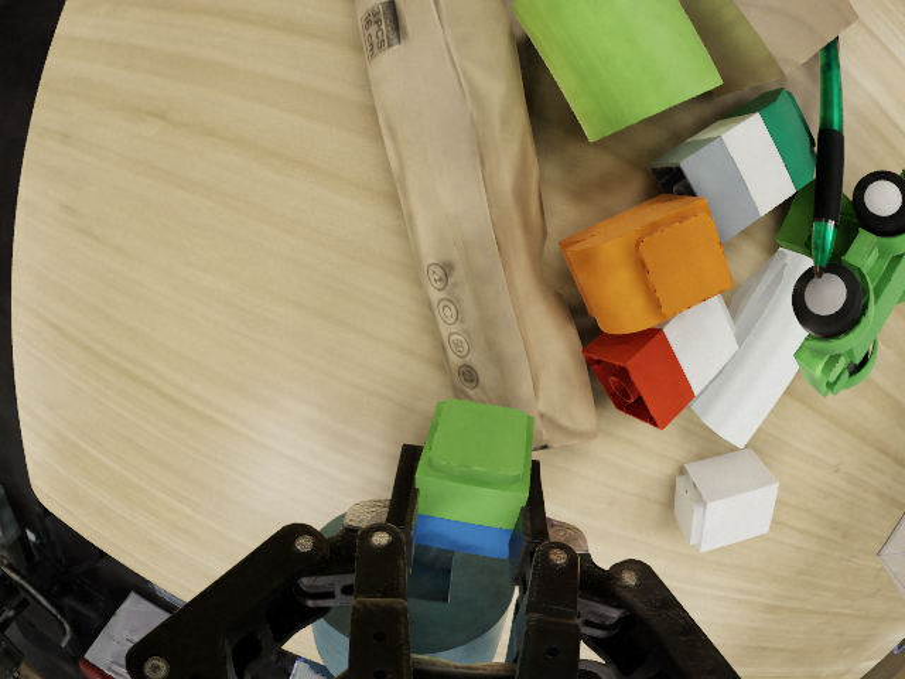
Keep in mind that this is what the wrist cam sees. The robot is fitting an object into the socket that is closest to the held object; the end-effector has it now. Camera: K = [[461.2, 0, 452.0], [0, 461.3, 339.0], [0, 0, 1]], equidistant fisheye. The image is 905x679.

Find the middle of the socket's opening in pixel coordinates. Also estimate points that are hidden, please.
x=409, y=564

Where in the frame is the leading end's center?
x=468, y=514

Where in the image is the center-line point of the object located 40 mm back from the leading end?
x=480, y=440

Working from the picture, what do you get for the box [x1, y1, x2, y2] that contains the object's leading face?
[414, 473, 515, 559]

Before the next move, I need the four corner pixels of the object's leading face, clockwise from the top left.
x=433, y=473, x=515, y=487, x=507, y=559, x=414, y=543

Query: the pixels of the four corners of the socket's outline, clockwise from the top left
x=375, y=530, x=455, y=541, x=449, y=602, x=357, y=589

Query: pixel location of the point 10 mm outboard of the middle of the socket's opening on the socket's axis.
x=410, y=547

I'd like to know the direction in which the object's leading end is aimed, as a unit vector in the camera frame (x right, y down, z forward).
[-0.06, 0.82, 0.58]

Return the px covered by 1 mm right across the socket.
2.7

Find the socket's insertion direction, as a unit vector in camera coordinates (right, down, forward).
[-0.09, 0.94, 0.33]

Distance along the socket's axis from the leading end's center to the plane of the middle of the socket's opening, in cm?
2.3 cm

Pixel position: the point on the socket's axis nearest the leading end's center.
x=412, y=520

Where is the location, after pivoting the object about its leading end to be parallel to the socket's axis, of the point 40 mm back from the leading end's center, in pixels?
x=482, y=418

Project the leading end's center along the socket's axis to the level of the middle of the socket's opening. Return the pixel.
x=461, y=558

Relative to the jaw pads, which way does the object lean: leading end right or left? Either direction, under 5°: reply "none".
none

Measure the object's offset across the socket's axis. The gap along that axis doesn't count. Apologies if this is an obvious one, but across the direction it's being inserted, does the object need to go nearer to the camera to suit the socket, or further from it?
nearer

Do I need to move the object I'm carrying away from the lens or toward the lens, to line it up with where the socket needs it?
I need to move it toward the lens.

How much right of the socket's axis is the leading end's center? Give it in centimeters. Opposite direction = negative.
1.9

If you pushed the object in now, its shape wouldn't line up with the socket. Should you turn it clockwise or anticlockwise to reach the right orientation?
Turn it anticlockwise.

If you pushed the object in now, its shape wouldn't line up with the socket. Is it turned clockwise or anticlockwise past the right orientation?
It's turned clockwise past it.

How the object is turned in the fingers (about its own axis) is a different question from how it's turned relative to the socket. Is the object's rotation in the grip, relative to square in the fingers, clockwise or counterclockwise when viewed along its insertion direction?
Clockwise

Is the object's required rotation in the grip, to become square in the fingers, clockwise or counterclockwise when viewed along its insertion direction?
Counterclockwise

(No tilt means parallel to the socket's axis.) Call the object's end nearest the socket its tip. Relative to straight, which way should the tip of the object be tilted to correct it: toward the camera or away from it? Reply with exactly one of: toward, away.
toward

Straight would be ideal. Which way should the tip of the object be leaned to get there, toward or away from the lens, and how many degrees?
Toward the lens, 16°
